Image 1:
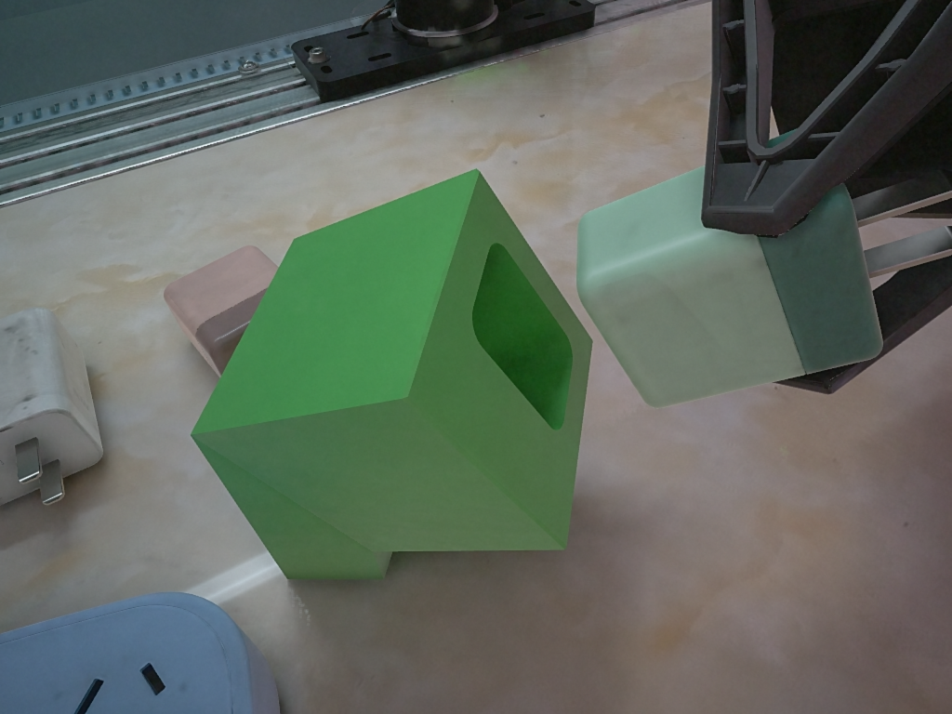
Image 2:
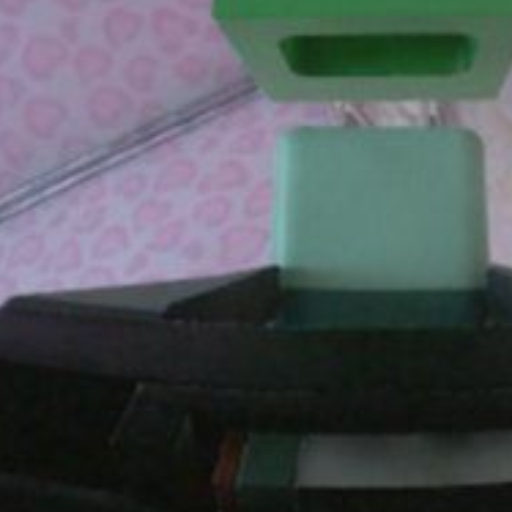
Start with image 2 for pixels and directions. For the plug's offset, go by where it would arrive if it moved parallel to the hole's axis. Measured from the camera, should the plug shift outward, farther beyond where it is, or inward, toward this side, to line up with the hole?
Outward

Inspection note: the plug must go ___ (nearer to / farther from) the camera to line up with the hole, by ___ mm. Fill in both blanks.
Farther from, 2 mm

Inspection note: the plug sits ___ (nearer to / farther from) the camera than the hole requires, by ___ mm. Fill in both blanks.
Nearer to, 2 mm

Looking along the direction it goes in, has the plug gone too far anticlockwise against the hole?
No

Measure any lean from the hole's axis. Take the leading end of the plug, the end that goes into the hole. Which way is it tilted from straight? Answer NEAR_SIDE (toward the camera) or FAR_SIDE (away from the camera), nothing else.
FAR_SIDE

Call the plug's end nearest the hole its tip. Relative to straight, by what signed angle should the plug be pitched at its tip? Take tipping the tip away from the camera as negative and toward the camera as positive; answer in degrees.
+7°

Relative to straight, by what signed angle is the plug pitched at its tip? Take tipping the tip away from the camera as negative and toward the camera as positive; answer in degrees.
-7°
